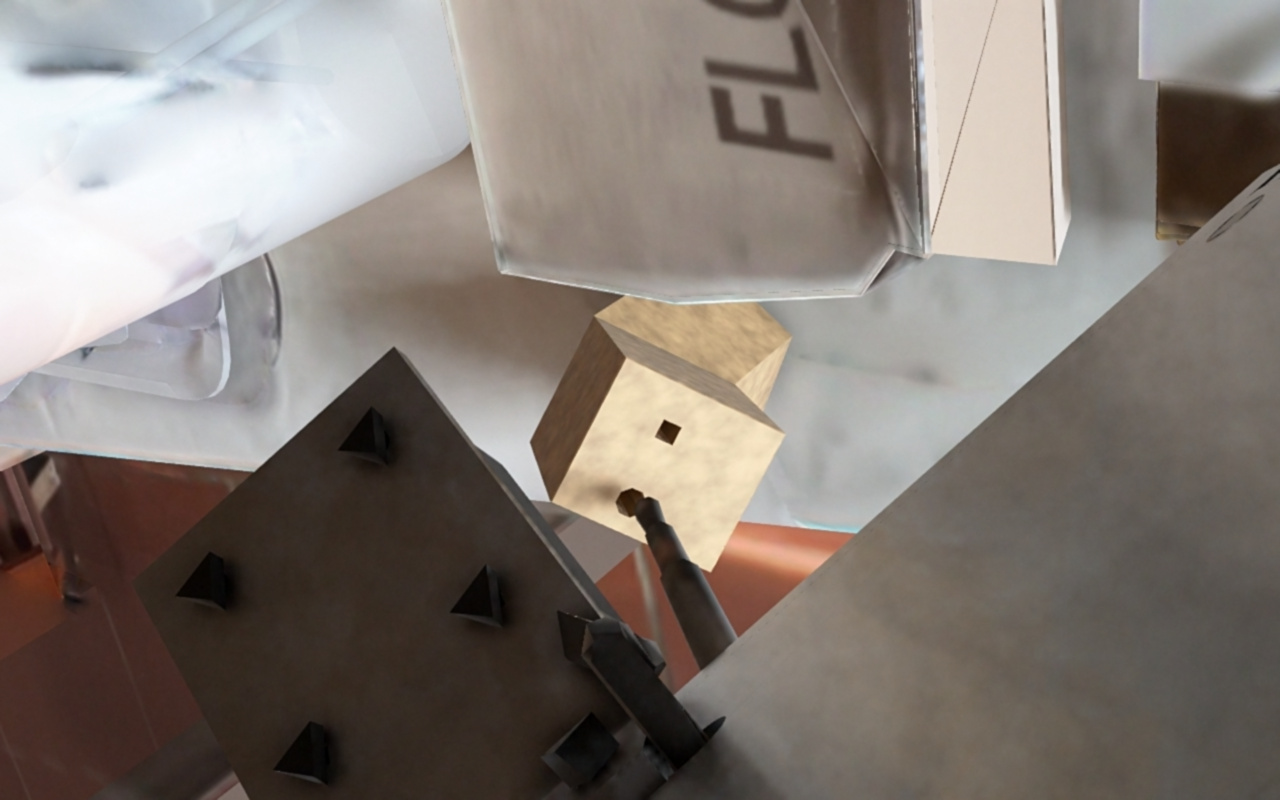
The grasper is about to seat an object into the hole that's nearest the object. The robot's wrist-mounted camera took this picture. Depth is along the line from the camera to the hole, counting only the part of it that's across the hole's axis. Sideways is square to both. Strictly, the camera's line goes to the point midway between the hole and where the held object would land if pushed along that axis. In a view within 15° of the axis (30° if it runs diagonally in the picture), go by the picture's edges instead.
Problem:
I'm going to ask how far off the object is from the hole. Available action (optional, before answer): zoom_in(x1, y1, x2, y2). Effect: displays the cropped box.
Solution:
zoom_in(580, 460, 700, 580)
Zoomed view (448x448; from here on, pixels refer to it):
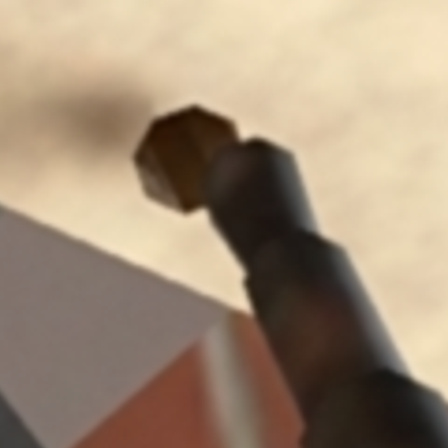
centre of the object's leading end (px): (249, 182)
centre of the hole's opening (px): (190, 159)
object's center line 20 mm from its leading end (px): (299, 283)
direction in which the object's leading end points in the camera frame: [-0.15, -0.23, 0.96]
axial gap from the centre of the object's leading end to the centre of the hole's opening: 13 mm
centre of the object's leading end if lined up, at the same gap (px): (223, 222)
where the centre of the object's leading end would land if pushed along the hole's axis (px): (215, 121)
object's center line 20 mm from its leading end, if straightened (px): (308, 289)
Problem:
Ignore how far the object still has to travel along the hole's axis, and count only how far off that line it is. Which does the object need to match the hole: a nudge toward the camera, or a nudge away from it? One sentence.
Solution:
It needs a nudge away from the camera.
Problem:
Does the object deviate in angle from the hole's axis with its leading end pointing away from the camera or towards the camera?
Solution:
away
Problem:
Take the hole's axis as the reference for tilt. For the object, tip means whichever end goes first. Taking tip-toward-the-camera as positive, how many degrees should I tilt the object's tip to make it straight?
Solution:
2 degrees
